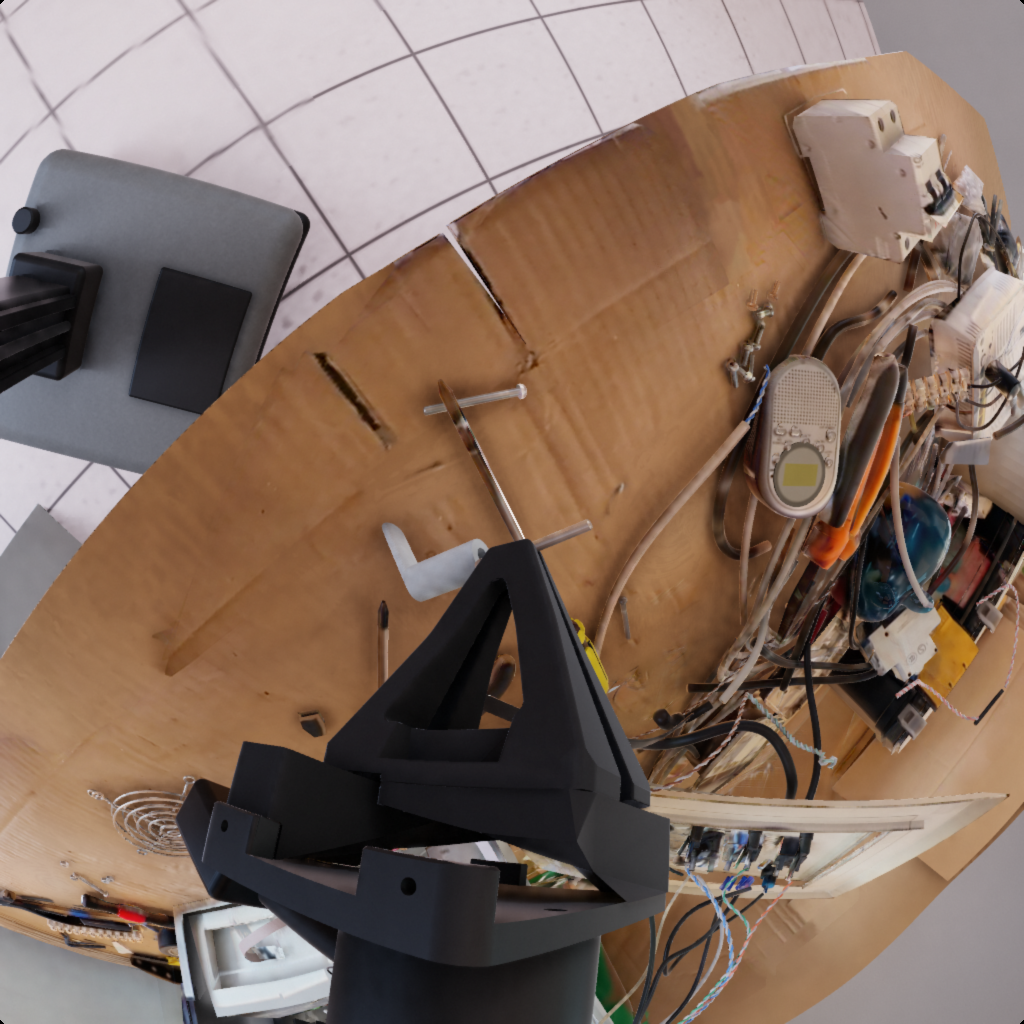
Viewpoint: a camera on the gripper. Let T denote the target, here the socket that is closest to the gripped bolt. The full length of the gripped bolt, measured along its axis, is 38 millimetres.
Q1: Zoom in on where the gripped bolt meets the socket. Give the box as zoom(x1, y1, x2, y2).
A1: zoom(410, 490, 560, 640)
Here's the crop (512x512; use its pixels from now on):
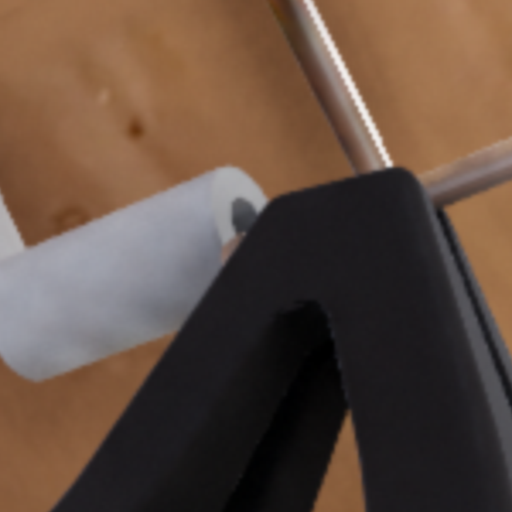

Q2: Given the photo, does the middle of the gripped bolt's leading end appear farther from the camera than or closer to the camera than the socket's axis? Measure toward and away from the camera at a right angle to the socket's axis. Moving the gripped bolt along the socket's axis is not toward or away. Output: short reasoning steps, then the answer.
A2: Leading end at (229, 272), socket at (250, 229)
Gap along the axis ≈ 0.3 mm
Pushed straight in, it lands at (227, 273)
Its miss has a component of 37.4 px closer to the camera
Scale that way ≈ 4.85 px/mm
Offset = 37.4 / 4.85 = 7.7 mm
Final answer: closer

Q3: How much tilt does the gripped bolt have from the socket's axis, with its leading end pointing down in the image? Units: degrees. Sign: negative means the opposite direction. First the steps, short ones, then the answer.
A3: Leading end at (229, 272)
20 mm back along its center line: (427, 191)
If it were straight, that would be at (424, 195)
The difference has a component of 2.8 px up in the image
At about 11.66 px/mm, that's 2.8 / 11.66 = 0.2 mm
Its tail end leans asin(0.2 / 20) = 1° that way, so its leading end points down in the image
Final answer: 1

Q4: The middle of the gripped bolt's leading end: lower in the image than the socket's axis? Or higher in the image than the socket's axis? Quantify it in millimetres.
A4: lower, 3.0 mm

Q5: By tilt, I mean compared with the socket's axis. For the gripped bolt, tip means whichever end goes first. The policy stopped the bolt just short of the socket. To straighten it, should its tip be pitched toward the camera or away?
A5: Its tip should be pitched away from the camera.

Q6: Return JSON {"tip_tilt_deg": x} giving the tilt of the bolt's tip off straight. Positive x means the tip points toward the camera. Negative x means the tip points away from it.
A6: {"tip_tilt_deg": 4}

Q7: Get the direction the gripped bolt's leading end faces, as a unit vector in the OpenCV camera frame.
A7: [-0.87, 0.39, 0.30]
